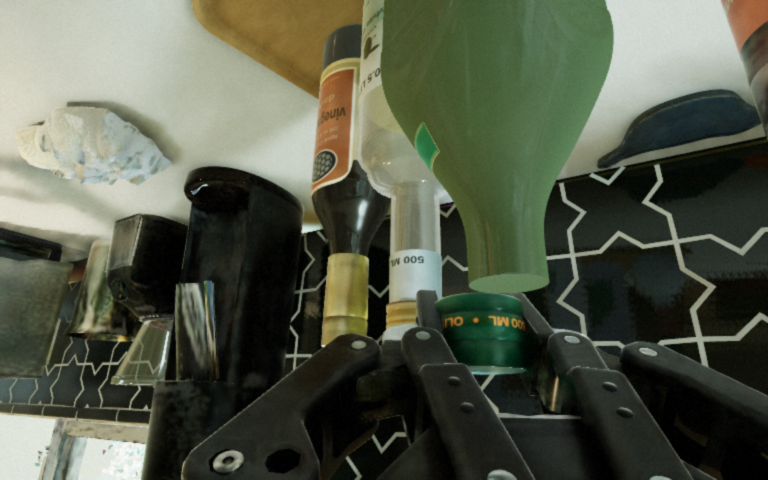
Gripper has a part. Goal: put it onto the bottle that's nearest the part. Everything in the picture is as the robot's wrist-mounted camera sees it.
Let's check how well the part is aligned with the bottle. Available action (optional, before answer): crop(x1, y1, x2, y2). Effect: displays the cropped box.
crop(350, 190, 590, 430)
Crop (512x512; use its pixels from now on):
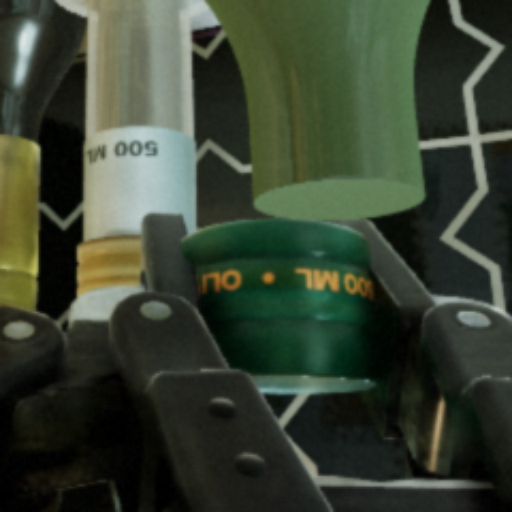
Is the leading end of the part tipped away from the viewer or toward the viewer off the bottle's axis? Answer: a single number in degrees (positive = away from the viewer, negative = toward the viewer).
2
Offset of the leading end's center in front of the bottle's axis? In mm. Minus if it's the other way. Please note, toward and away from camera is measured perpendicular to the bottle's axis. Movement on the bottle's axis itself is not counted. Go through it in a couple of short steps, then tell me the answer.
Leading end at (271, 241), bottle at (337, 201)
Gap along the axis ≈ 3.1 mm
Pushed straight on, it lands at (270, 222)
Its miss has a component of 18.6 px away from the viewer
Scale that way ≈ 1.49 px/mm
Offset = 18.6 / 1.49 = 12.5 mm
=> -12.5
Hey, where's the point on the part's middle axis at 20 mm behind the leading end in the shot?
(277, 364)
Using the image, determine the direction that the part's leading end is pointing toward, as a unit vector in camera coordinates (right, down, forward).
[0.03, -0.93, 0.37]
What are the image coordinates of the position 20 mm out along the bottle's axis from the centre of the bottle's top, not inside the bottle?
(348, 335)
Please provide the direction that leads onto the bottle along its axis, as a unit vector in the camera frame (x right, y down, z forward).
[0.02, -0.94, 0.35]
